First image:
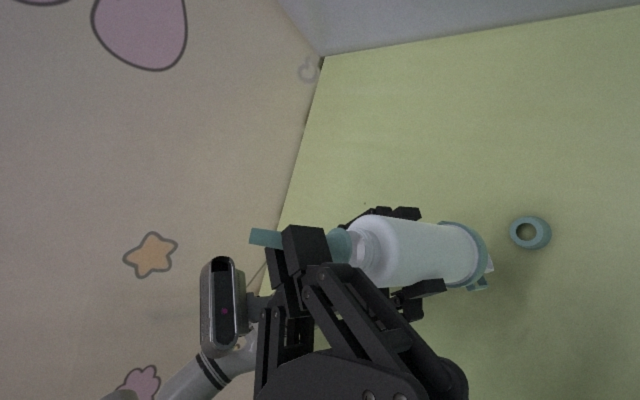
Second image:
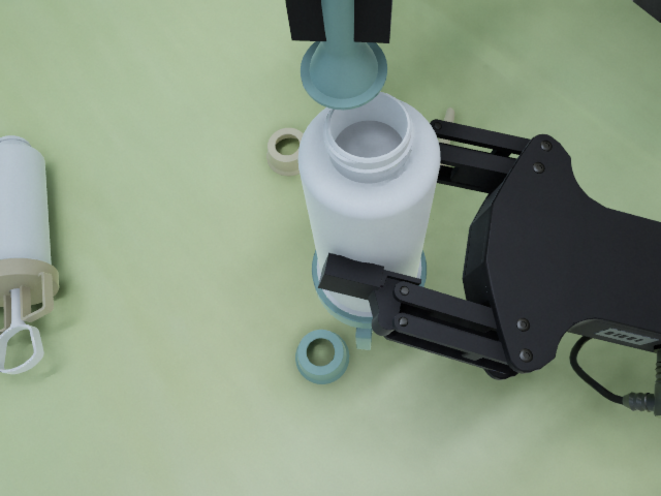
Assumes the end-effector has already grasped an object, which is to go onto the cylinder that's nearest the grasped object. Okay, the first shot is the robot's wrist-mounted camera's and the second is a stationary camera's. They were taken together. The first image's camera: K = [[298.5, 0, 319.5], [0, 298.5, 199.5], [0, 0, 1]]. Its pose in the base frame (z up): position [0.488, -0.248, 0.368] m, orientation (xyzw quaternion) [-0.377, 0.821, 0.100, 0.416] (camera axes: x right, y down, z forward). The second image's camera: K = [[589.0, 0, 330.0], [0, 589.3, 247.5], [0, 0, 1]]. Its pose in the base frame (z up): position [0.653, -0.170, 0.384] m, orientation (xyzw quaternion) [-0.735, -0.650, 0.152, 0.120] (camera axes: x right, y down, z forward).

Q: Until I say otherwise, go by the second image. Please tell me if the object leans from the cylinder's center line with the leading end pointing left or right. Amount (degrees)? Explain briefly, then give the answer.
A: Leading end at [343, 71]
20 mm back along its center line: [340, 18]
If it were straight, that would be at [339, 11]
The difference has a component of 0.3 px right
At about 4.6 px/mm, that's 0.3 / 4.6 = 0.1 mm
Its tail end leans asin(0.1 / 20) = 0° that way
Final answer: 0°
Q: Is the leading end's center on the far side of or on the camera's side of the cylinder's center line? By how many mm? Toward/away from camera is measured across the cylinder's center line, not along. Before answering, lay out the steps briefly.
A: The second image: leading end at [343, 71], cylinder at [368, 123]
The first image: leading end at [337, 249], cylinder at [350, 249]
Let g be the gap along the axis, d the offset away from the second image's camera, and s the offset to the right in the second image
s ≈ -5.9 mm
In the second image it looks 13.0 mm out along the axis: 0.56 g + 0.83 d + 0.03 s = 13.0
In the first image it looks 6.5 mm out along the axis: 0.69 g - 0.41 d + 0.59 s = 6.5
Solving: g = 17.1 mm, d = 4.4 mm
Final answer: far side, 4.4 mm
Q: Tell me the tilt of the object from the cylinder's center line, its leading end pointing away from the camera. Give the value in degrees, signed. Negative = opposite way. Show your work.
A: If it were straight, the object would be seen about 39° from end-on
It's seen about 33° from end-on
Its tail end leans 39 - 33 = 6° towards the camera, so its leading end points away from the camera
Final answer: 6
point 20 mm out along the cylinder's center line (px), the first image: [322, 247]
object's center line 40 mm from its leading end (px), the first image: [264, 237]
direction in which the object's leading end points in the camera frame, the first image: [0.79, 0.22, 0.58]
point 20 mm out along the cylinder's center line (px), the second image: [367, 76]
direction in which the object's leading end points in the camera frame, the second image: [0.06, 0.29, 0.96]
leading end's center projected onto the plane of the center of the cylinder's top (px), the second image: [346, 111]
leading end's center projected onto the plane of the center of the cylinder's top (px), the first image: [360, 250]
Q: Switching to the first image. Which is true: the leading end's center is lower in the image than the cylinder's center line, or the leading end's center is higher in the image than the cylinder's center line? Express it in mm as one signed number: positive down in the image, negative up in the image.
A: 0.3
